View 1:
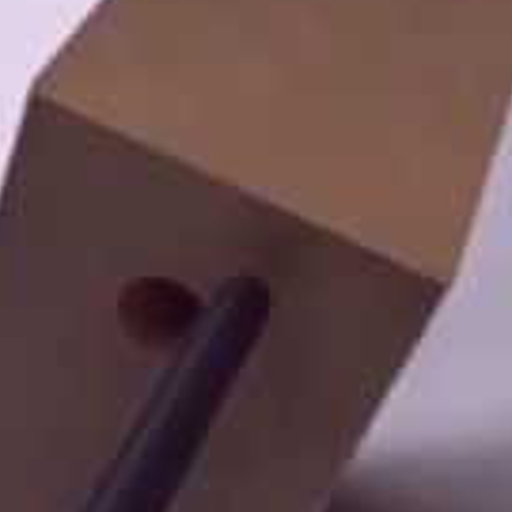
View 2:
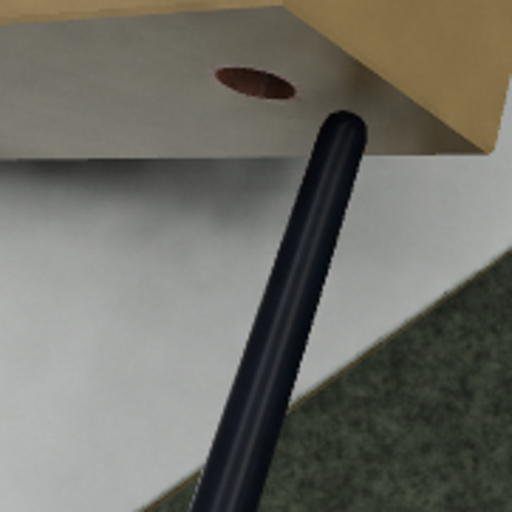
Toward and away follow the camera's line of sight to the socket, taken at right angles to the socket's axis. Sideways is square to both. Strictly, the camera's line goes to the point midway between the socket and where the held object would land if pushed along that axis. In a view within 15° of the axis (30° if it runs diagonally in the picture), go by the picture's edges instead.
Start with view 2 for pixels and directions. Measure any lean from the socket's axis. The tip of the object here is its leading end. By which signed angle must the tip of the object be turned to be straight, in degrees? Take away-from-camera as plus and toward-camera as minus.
+2°

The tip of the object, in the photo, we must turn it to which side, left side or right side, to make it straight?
left

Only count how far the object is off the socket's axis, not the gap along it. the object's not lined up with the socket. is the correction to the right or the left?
to the left

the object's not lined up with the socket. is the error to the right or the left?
to the right
